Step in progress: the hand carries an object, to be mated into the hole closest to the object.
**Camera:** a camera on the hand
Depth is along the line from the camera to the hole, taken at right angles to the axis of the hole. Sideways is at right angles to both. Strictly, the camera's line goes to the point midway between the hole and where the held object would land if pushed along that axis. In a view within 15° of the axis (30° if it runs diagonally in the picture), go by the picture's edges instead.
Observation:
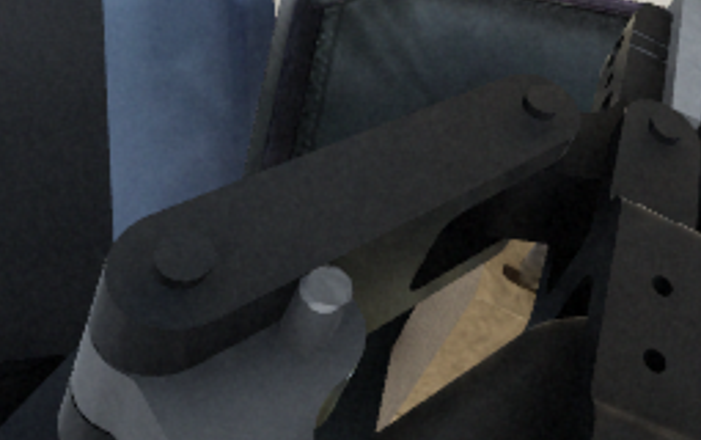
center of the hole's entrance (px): [524, 281]
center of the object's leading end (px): [530, 284]
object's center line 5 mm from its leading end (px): [538, 274]
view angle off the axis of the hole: 47 degrees
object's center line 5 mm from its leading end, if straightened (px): [539, 271]
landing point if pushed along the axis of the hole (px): [526, 290]
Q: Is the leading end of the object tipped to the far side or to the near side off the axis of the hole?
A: far side
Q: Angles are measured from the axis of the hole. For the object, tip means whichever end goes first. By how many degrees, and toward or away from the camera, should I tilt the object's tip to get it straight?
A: 12 degrees, toward the camera.
